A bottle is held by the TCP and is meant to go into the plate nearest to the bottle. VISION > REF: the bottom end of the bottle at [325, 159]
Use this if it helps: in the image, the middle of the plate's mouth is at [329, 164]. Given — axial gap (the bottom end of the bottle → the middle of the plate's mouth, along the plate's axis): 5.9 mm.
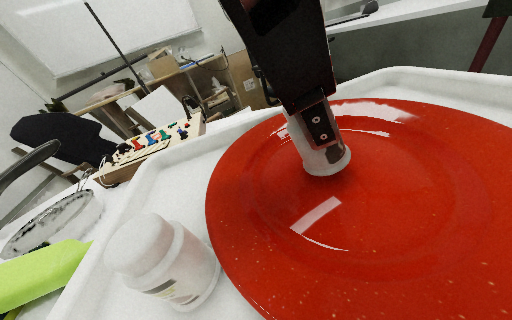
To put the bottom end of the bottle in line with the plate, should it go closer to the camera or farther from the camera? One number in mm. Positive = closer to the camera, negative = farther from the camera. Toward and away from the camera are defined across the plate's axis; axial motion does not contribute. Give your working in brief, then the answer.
Bottom at [325, 159], plate at [329, 164]
Gap along the axis ≈ 5.9 mm
Pushed straight in, it lands at [325, 163]
Its miss has a component of 0.8 px farther from the camera
Scale that way ≈ 0.68 px/mm
Offset = 0.8 / 0.68 = 1.2 mm
=> +1.2
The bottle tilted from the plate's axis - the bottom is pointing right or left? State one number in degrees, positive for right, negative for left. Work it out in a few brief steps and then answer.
Bottom at [325, 159]
10 mm back along its center line: [322, 152]
If it were straight, that would be at [325, 151]
The difference has a component of 3.1 px left
At about 1.13 px/mm, that's 3.1 / 1.13 = 2.7 mm
Its upper end leans asin(2.7 / 10) = 16° that way, so its bottom points right
=> +16
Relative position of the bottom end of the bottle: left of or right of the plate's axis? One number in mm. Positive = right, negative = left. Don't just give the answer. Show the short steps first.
Bottom at [325, 159], plate at [329, 164]
Gap along the axis ≈ 5.9 mm
Pushed straight in, it lands at [325, 163]
Its miss has a component of 4.1 px left
Scale that way ≈ 1.08 px/mm
Offset = 4.1 / 1.08 = 3.8 mm
=> -3.8
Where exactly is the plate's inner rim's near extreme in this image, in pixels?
[331, 271]
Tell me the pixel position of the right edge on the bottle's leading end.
[351, 154]
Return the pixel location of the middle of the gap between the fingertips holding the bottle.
[318, 131]
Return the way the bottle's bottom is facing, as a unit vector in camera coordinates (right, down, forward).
[0.53, 0.68, 0.51]
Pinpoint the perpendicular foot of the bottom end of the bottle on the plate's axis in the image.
[329, 159]
